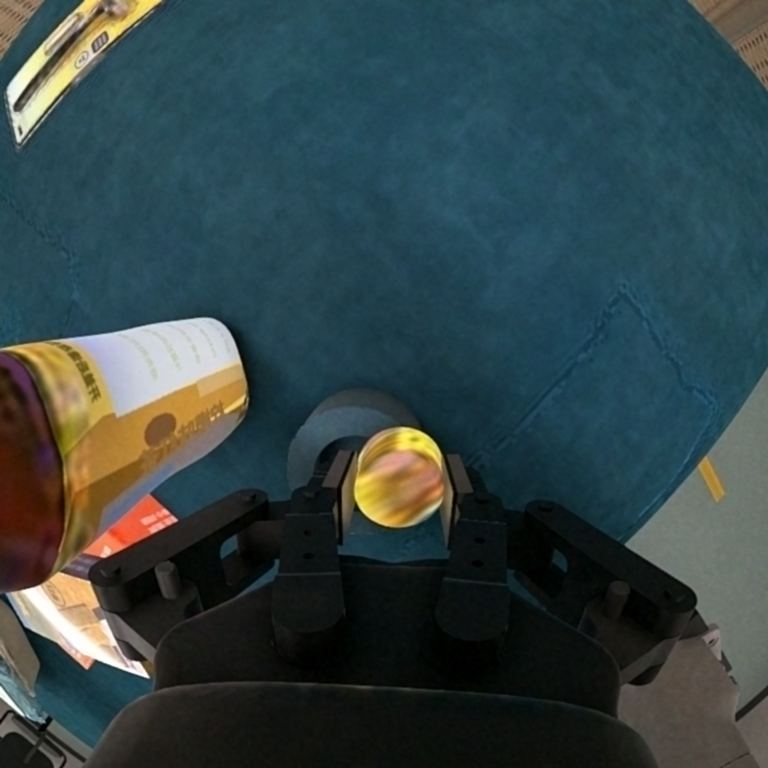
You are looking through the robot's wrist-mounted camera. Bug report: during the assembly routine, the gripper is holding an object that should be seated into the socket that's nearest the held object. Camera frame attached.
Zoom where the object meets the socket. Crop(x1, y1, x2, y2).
crop(250, 290, 590, 630)
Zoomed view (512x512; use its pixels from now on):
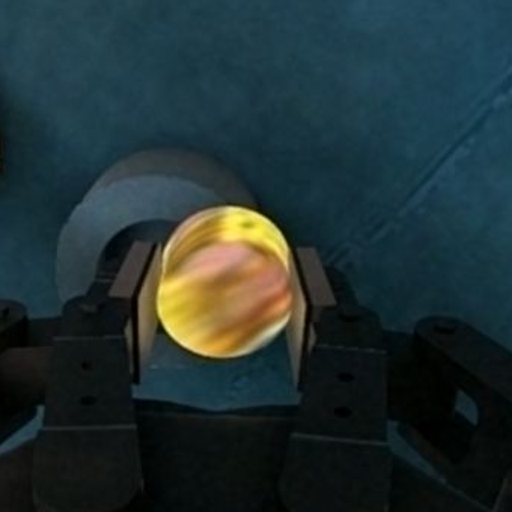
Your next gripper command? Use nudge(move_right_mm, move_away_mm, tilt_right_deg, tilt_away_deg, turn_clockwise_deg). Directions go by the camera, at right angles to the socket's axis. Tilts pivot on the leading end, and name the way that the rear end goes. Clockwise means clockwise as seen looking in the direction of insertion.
nudge(-18.4, 14.8, 0, -5, 0)
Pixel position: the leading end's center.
[225, 263]
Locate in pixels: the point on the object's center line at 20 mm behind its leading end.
[223, 301]
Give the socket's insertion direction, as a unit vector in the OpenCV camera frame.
[0.05, -0.21, 0.98]
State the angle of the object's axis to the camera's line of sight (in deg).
28°
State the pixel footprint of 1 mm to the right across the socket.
3.3
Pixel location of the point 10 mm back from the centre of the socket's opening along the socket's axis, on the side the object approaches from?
[154, 293]
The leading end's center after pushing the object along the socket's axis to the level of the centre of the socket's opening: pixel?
[226, 245]
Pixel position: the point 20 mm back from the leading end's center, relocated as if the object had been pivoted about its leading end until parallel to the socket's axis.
[224, 295]
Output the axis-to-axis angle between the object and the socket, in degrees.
5°
